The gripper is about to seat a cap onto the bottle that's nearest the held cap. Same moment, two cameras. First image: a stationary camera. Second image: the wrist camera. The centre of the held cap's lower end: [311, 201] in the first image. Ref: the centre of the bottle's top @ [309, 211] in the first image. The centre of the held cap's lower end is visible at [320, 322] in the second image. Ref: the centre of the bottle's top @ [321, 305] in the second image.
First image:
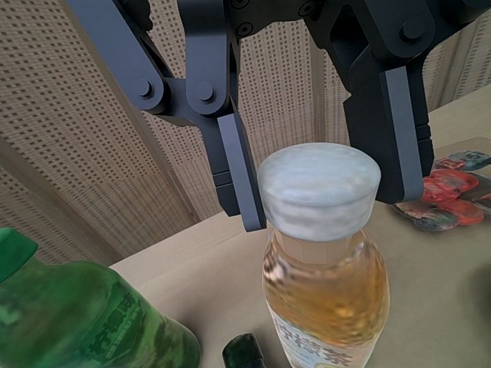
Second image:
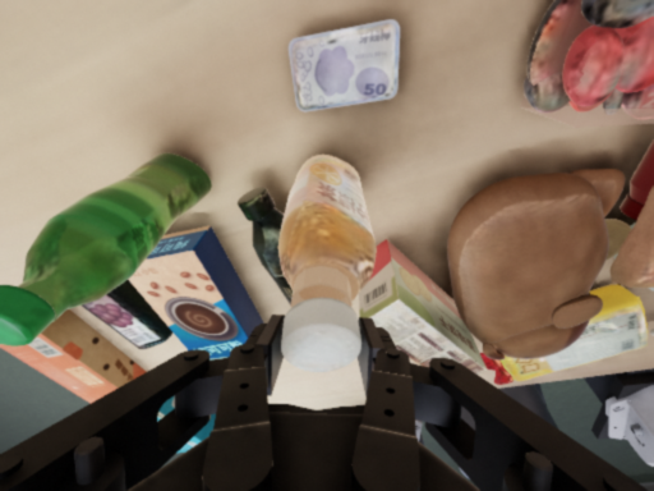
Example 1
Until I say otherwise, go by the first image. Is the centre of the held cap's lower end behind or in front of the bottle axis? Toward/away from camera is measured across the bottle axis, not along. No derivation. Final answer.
in front

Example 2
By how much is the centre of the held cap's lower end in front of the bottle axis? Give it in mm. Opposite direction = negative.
3.3

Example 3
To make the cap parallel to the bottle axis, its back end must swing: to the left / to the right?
left

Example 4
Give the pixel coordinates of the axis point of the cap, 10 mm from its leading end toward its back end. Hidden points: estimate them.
[311, 180]

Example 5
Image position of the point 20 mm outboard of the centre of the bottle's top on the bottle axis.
[304, 173]

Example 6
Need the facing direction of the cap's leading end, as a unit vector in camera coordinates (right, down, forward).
[0.19, 0.81, 0.55]

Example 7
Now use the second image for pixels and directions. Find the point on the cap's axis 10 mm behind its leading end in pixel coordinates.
[321, 338]

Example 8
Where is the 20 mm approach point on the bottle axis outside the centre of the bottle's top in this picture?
[318, 336]

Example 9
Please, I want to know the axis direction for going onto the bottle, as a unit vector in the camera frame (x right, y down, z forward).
[0.04, -0.58, 0.81]

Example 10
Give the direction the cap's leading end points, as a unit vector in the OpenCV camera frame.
[-0.04, -0.59, 0.81]

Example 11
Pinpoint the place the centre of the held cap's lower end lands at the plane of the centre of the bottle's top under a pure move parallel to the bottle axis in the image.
[321, 310]

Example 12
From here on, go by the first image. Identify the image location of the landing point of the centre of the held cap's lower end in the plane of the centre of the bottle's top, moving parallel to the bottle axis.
[312, 217]

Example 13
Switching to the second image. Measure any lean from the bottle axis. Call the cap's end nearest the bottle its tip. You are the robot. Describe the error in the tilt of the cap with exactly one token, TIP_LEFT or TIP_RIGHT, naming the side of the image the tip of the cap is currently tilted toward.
TIP_LEFT

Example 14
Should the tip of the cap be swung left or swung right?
It should be swung right.
